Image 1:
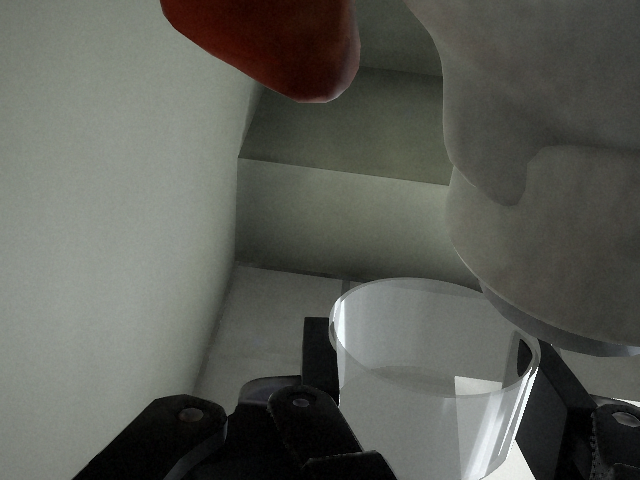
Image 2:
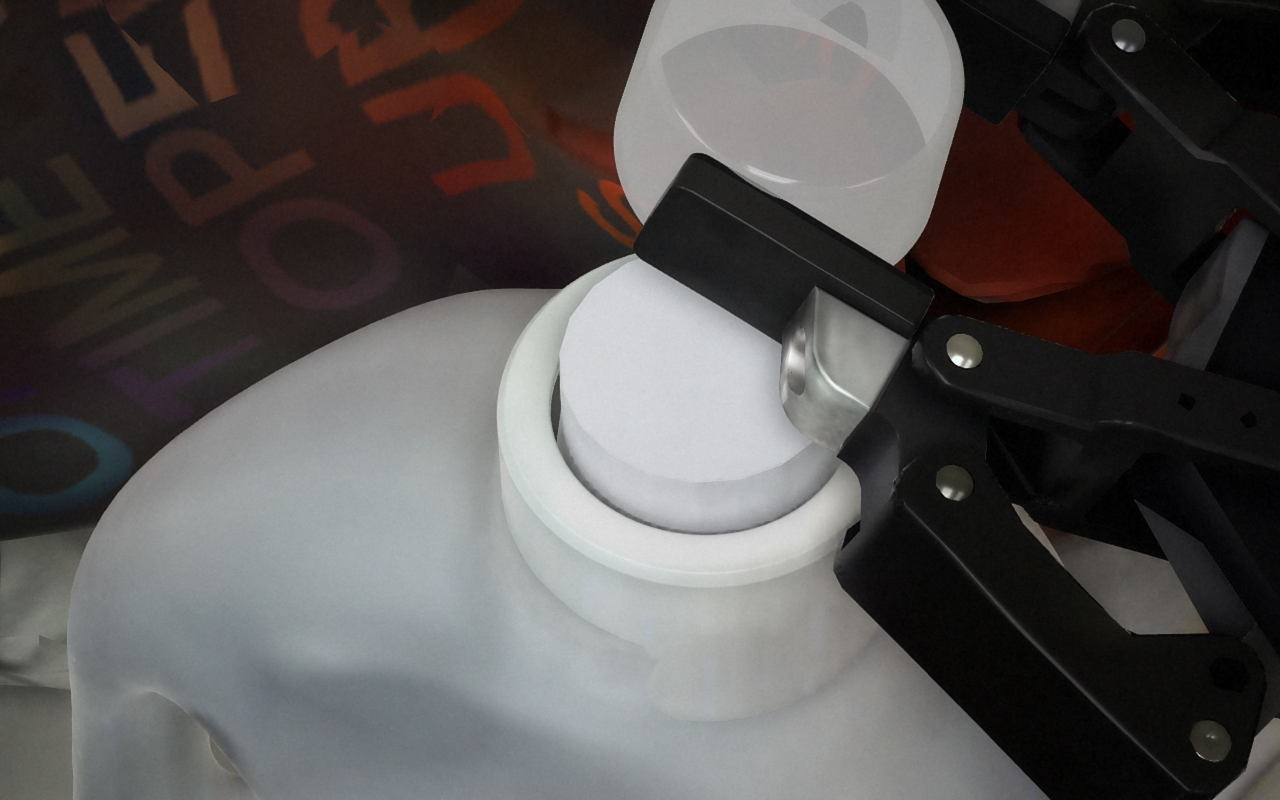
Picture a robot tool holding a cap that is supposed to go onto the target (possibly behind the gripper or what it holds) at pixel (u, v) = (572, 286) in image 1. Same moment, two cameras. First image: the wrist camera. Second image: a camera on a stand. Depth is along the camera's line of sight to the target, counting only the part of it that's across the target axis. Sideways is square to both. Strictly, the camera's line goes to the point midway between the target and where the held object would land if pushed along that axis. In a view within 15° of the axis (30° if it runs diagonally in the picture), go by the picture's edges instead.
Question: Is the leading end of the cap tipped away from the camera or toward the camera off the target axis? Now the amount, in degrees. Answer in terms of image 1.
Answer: 9° away

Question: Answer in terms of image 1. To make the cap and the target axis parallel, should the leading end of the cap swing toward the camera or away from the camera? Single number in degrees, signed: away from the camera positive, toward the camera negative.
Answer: -9

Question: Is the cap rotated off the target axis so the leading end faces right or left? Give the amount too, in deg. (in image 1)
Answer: 5° left
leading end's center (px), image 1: (433, 329)
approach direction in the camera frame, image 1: [0.10, -0.80, -0.60]
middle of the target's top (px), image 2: (703, 362)
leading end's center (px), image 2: (775, 156)
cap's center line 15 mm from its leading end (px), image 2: (794, 99)
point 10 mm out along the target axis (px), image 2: (704, 320)
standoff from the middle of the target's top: 15.8 mm
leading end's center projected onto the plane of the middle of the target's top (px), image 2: (773, 223)
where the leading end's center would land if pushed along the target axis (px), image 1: (447, 273)
